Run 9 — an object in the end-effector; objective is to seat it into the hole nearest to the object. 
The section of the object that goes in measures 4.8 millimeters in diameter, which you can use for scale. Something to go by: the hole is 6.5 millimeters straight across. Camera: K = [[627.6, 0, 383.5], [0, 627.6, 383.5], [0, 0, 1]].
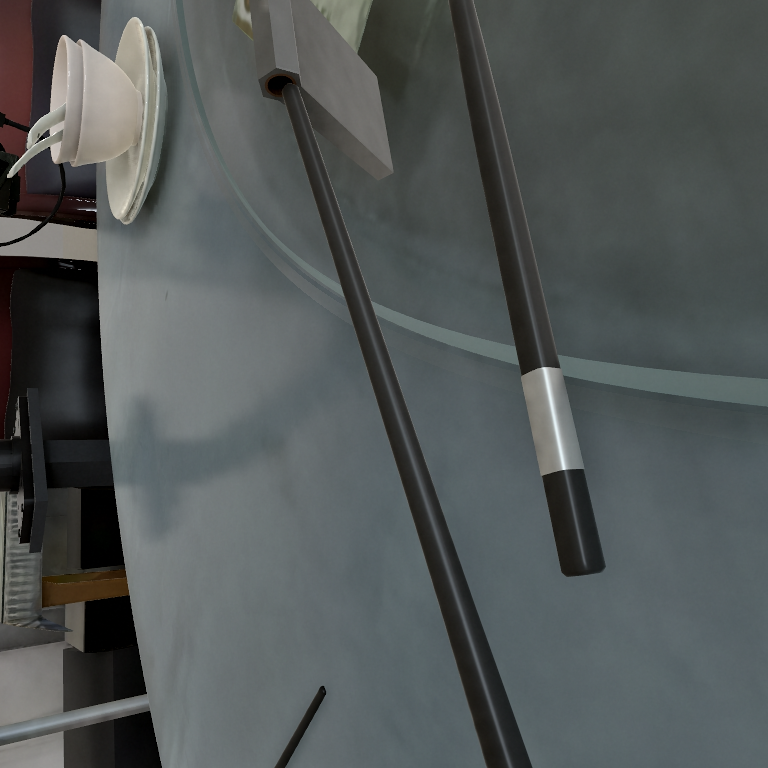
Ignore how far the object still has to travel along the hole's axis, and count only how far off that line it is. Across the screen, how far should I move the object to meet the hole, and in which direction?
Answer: 2 mm to the left
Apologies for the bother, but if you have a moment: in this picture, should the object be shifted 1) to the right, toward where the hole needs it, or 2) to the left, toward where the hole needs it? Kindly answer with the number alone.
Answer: 2
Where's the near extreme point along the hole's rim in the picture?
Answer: (279, 75)
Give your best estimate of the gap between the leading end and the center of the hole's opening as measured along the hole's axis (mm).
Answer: 1 mm
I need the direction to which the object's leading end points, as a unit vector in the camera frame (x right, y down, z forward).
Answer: [-0.29, -0.91, 0.30]
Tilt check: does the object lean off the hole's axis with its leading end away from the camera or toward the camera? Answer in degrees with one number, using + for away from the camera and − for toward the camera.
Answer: 2
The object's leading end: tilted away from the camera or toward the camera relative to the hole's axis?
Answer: Away
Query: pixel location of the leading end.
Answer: (289, 87)
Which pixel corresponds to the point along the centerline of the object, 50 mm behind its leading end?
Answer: (344, 257)
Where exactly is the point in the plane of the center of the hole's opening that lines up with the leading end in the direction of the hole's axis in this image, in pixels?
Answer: (288, 84)
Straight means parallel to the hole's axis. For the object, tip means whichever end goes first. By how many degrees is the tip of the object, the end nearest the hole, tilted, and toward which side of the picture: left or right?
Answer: 9° to the left
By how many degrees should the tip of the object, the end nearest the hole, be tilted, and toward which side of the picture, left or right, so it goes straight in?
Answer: 9° to the right
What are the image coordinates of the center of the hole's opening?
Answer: (280, 85)
